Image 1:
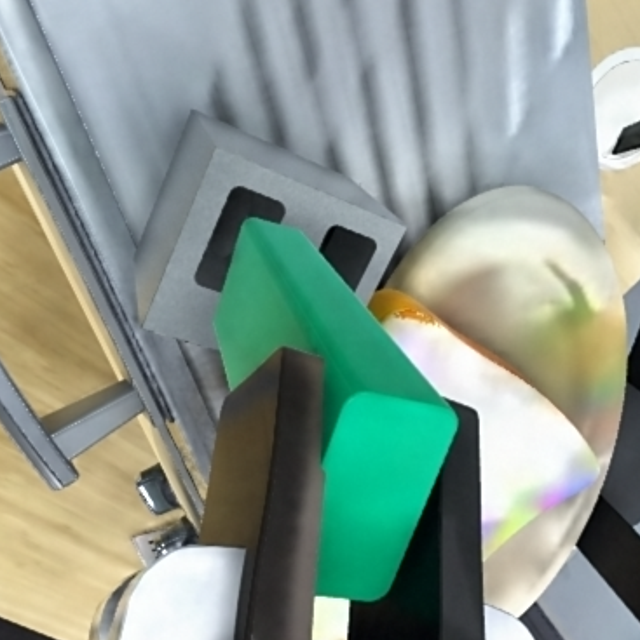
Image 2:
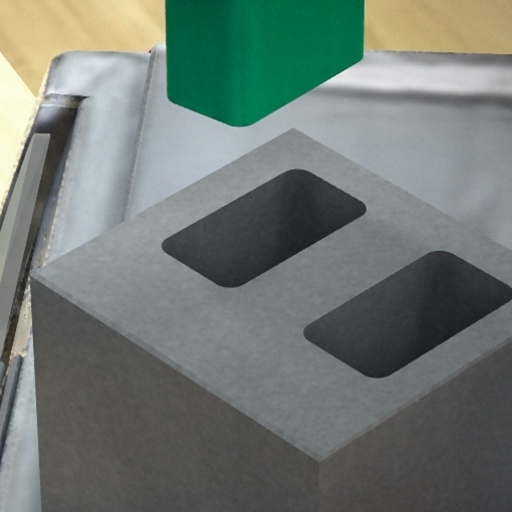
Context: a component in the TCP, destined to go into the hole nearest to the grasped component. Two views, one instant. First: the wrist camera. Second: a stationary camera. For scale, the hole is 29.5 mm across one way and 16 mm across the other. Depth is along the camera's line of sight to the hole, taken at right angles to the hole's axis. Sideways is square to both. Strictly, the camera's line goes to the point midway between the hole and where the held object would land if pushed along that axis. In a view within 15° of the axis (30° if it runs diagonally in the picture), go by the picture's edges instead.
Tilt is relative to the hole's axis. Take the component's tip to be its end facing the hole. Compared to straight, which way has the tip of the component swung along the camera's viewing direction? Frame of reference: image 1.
Away from the camera

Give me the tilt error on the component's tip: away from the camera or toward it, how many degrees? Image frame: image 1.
Away from the camera, 5.1°

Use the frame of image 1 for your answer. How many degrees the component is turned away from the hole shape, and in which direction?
6.0° counterclockwise

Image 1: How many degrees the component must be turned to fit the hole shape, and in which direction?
6.0° clockwise

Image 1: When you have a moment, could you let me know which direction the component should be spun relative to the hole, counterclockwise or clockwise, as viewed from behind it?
Clockwise
